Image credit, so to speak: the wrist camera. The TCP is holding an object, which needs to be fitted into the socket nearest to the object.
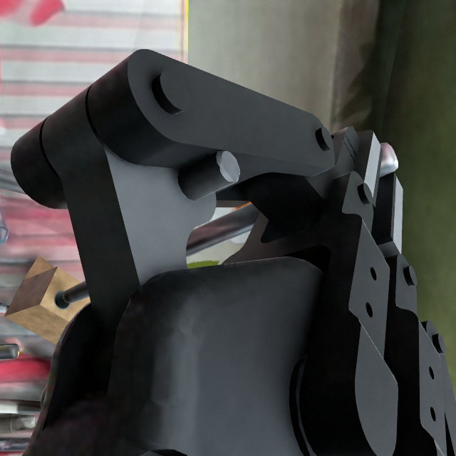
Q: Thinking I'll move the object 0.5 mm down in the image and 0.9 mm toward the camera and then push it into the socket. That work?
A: Not yet. That move goes the wrong way. Tilt the object's back end 3 deg down in the image and 6 deg toward the camera, pivoting on its leading end. Shift the object 0.5 mm down in the image and 0.9 mm away from the camera. Then guide it straight in.
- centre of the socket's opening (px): [62, 300]
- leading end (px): [67, 297]
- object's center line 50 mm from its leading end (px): [145, 263]
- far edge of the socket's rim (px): [69, 297]
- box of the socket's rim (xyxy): [54, 291, 69, 308]
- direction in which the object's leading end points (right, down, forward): [-0.81, 0.35, 0.47]
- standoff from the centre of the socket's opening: 5.6 mm
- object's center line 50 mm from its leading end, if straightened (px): [139, 272]
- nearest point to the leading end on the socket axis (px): [69, 297]
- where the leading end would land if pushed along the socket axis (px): [60, 299]
